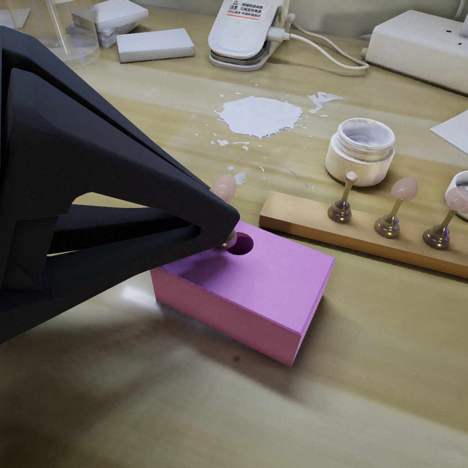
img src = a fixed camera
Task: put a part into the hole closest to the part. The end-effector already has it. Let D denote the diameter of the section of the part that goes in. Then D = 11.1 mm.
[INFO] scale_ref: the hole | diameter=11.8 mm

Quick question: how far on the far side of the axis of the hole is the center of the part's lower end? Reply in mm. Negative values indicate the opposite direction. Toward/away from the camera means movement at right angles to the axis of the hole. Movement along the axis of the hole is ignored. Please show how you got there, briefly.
Lower end at (222, 238), hole at (238, 243)
Gap along the axis ≈ 0.3 mm
Pushed straight in, it lands at (222, 239)
Its miss has a component of 3.2 px further from the camera
Scale that way ≈ 1.92 px/mm
Offset = 3.2 / 1.92 = 1.7 mm
=> 1.7
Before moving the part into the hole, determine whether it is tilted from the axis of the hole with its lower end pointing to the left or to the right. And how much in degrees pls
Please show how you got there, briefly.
Lower end at (222, 238)
20 mm back along its center line: (222, 200)
If it were straight, that would be at (223, 199)
The difference has a component of 1.0 px to the left
At about 2.89 px/mm, that's 1.0 / 2.89 = 0.3 mm
Its upper end leans asin(0.3 / 20) = 1° that way, so its lower end points to the right
=> 1 deg right
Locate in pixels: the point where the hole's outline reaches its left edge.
(222, 242)
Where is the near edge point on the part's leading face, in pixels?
(221, 250)
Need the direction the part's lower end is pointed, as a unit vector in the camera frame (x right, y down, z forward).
[-0.02, 0.68, 0.73]
